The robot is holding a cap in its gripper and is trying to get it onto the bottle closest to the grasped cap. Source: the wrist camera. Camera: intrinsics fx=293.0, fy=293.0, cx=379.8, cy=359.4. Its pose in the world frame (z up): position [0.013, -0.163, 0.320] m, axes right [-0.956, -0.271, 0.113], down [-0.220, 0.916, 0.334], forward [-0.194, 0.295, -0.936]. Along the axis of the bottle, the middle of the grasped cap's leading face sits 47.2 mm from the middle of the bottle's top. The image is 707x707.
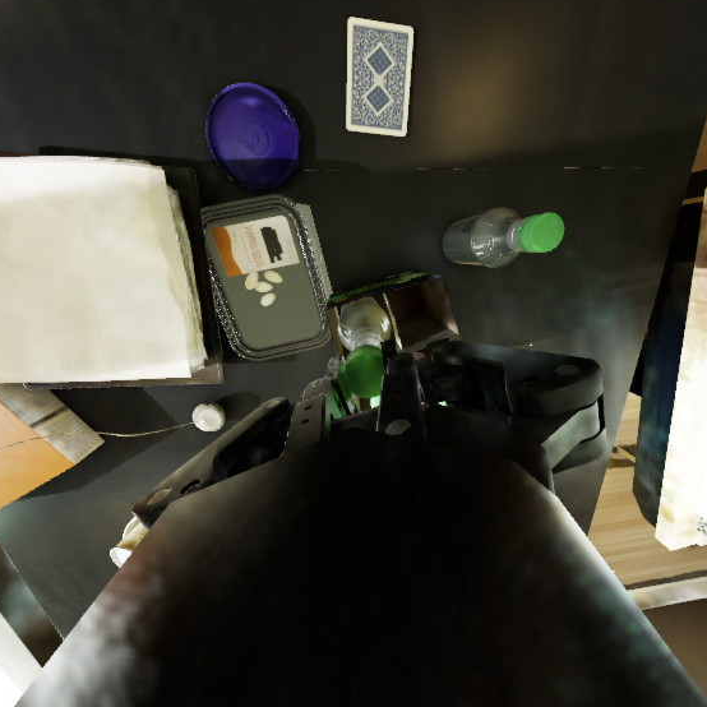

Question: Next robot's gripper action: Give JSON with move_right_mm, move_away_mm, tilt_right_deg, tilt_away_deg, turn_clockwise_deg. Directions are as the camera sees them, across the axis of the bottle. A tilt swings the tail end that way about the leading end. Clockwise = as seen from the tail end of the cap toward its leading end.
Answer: {"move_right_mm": 3.8, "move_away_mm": 7.7, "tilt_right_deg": 3, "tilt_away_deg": 0, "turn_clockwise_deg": 0}

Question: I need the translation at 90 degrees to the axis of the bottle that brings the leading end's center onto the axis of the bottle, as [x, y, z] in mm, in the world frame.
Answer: [-7.0, 5.1, 0.0]

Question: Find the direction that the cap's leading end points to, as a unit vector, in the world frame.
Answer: [-0.05, -0.03, -1.00]

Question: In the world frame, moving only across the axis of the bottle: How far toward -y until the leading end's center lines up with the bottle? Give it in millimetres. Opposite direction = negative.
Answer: -5
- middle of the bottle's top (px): (370, 350)
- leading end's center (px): (367, 365)
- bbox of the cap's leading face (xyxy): [345, 344, 389, 384]
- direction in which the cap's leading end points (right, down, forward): [-0.06, -0.35, 0.94]
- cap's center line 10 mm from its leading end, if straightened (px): (368, 371)
